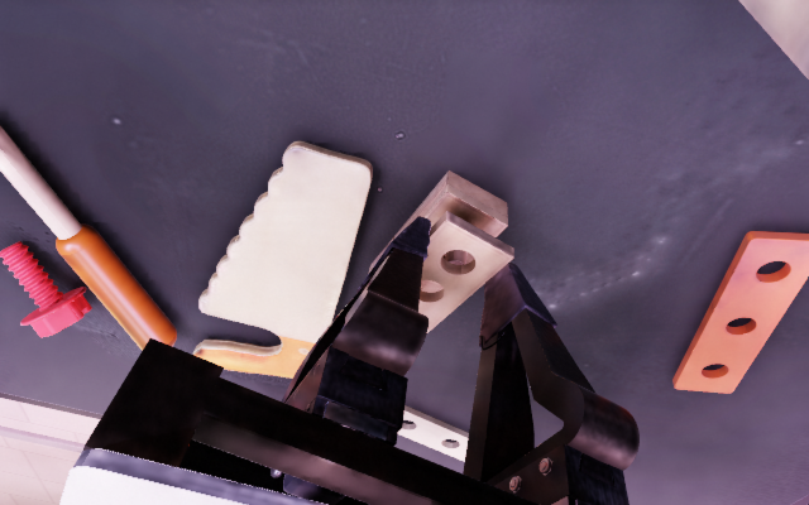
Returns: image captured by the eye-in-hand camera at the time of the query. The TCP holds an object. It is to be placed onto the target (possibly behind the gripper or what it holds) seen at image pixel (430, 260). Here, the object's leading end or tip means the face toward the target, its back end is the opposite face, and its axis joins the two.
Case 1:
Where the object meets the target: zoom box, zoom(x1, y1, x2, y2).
zoom(300, 80, 610, 390)
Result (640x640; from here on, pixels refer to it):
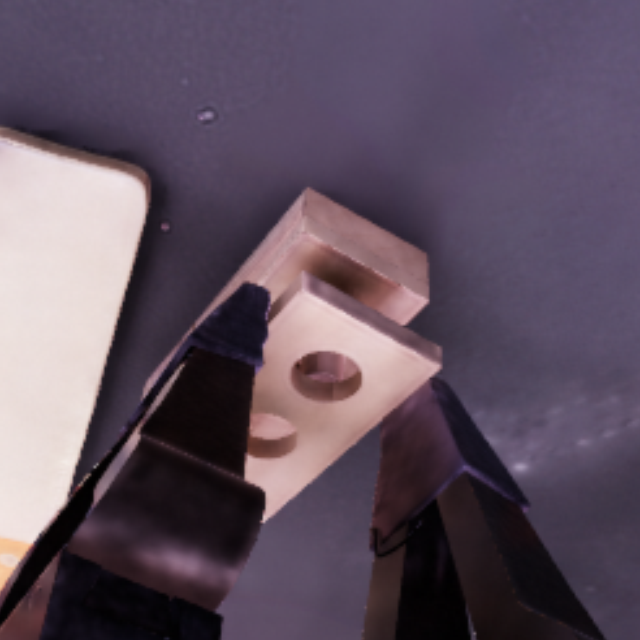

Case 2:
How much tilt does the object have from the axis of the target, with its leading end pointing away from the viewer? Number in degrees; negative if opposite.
-1

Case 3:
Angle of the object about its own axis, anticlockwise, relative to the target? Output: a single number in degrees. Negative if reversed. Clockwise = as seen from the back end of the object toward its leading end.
-1

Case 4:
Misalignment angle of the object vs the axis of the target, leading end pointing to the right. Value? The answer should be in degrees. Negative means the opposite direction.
0

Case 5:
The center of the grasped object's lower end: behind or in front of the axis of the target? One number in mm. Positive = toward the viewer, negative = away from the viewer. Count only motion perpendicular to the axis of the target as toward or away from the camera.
+9.1
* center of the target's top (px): (269, 372)
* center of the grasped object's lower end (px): (263, 417)
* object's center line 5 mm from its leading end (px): (260, 437)
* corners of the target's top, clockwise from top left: (303, 228), (431, 301), (241, 486), (129, 432)
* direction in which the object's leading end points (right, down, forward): [0.13, -0.69, 0.71]
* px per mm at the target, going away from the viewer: 3.4
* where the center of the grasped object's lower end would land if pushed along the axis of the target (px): (273, 340)
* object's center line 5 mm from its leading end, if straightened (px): (260, 437)
